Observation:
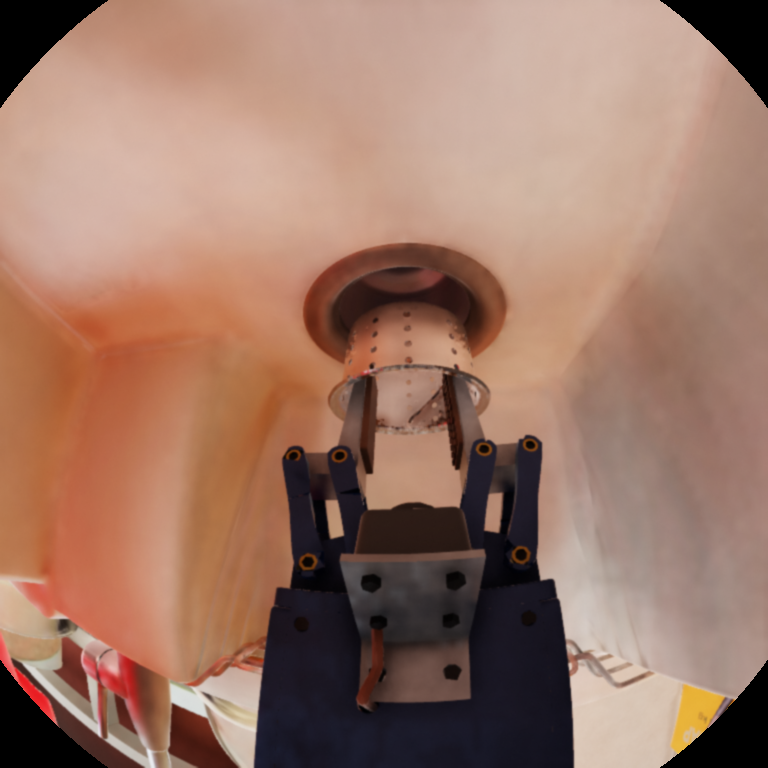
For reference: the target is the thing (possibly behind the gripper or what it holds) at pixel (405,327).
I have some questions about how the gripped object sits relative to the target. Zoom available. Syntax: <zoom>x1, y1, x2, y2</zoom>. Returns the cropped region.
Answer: <zoom>220, 240, 520, 540</zoom>
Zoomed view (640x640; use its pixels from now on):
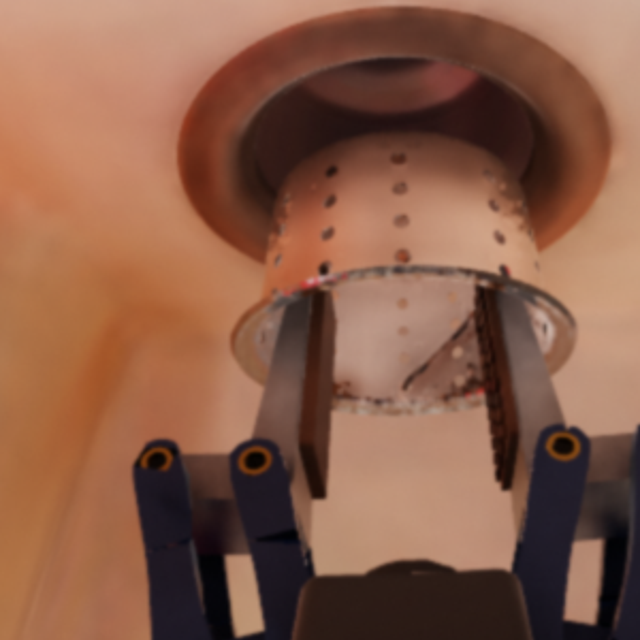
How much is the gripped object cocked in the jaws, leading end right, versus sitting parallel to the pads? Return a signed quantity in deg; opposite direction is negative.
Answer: 1
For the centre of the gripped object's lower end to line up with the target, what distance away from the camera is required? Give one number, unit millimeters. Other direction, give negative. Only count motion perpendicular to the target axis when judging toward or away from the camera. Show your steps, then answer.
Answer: Leading end at [400, 208], target at [395, 187]
Gap along the axis ≈ 5.4 mm
Pushed straight in, it lands at [399, 192]
Its miss has a component of 4.8 px farther from the camera
Scale that way ≈ 2.34 px/mm
Offset = 4.8 / 2.34 = 2.1 mm
Answer: -2.1
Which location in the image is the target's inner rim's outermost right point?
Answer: [567, 183]
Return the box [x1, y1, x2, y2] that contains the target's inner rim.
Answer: [220, 58, 569, 276]
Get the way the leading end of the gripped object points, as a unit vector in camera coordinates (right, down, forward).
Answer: [0.01, -0.88, 0.47]
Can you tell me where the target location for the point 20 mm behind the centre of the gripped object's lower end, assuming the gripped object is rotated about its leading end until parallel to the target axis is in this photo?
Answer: [402, 275]
